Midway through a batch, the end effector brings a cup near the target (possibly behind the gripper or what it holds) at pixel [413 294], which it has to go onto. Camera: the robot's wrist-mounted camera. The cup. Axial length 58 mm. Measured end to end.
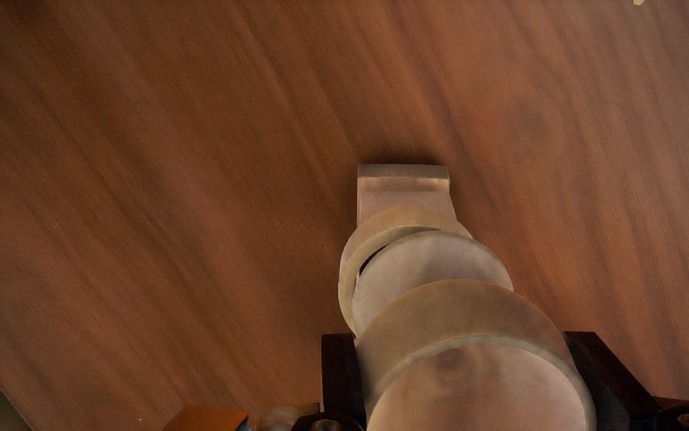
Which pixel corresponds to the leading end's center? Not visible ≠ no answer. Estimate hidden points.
[431, 302]
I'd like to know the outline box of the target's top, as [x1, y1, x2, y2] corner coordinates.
[338, 225, 488, 358]
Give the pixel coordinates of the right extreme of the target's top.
[489, 284]
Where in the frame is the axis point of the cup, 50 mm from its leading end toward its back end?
[469, 418]
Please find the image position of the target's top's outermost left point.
[338, 304]
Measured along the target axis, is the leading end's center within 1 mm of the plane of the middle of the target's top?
No
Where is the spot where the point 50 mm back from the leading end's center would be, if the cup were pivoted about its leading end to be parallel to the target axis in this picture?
[451, 423]
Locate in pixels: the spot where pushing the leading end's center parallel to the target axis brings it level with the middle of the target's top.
[429, 289]
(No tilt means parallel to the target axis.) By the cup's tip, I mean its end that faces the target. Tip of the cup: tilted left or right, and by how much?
Left by 4°
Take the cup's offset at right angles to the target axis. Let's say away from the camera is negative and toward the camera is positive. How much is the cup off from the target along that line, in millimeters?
+0.9 mm
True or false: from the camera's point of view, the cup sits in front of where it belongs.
True
